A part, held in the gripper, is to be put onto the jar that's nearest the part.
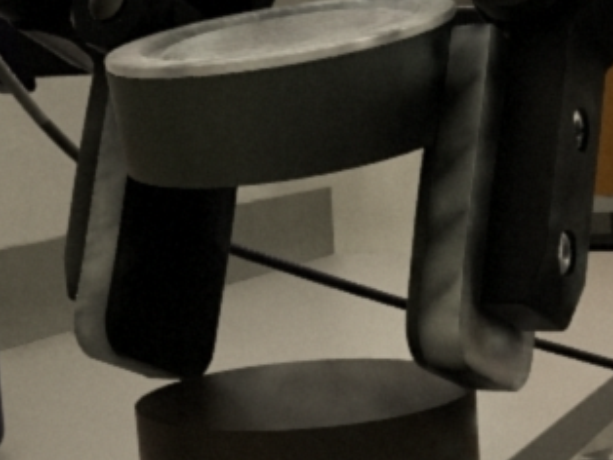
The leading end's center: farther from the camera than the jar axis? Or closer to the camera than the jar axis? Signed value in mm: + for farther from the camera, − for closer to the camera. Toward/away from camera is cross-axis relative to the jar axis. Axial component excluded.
+2.3

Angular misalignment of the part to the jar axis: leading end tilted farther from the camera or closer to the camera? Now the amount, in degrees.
10° farther

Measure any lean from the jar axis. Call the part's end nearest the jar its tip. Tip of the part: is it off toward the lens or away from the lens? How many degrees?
Away from the lens, 10°

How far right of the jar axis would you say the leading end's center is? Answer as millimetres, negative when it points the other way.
+1.0

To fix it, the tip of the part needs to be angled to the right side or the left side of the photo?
It needs to be angled to the left side.

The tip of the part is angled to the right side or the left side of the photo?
It is angled to the right side.
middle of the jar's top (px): [306, 389]
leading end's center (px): [299, 138]
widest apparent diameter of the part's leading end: 348 px
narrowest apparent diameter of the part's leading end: 72 px
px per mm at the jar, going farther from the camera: 1.6
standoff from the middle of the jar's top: 29.4 mm
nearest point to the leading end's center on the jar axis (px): [290, 139]
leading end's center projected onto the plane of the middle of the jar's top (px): [314, 384]
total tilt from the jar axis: 12°
